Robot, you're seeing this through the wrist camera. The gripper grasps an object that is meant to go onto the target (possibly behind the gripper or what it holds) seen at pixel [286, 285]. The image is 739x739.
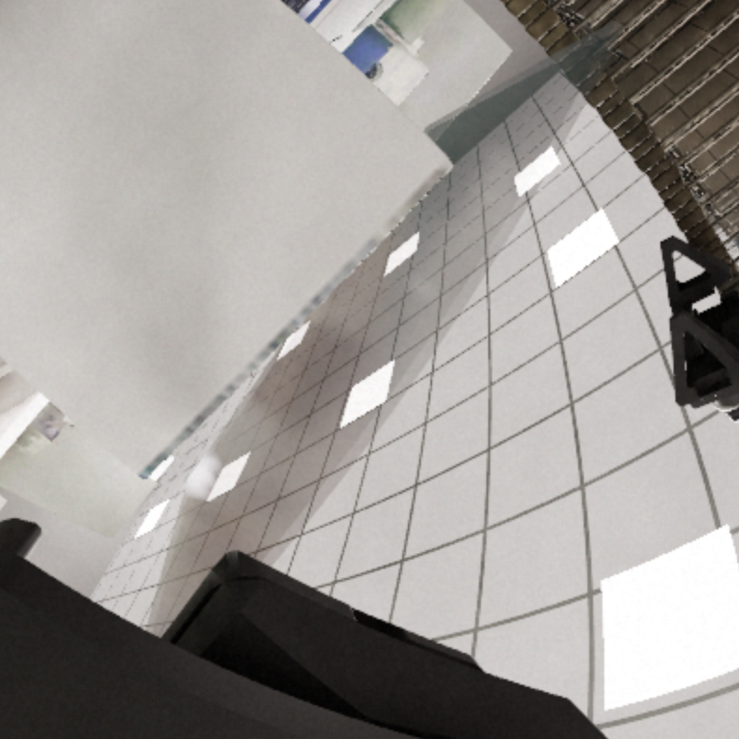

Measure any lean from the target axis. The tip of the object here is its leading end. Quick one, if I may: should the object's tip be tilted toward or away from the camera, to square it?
Toward
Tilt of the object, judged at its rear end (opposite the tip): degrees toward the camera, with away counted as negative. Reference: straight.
4°
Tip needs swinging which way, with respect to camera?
Toward the camera.
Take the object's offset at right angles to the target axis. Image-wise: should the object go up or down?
Up
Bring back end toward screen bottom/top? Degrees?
Toward screen bottom, 9°
